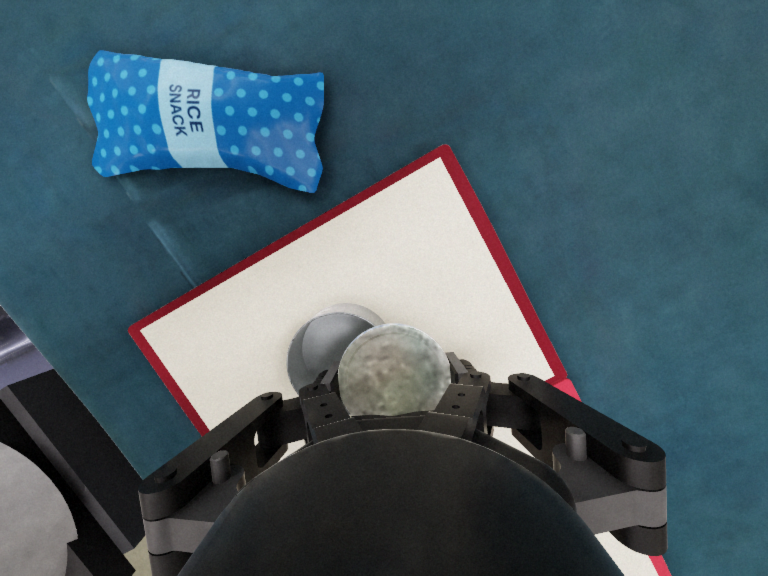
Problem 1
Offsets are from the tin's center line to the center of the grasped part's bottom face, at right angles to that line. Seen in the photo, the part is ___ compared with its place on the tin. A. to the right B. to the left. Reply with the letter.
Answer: A

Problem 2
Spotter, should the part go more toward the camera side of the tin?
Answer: Yes
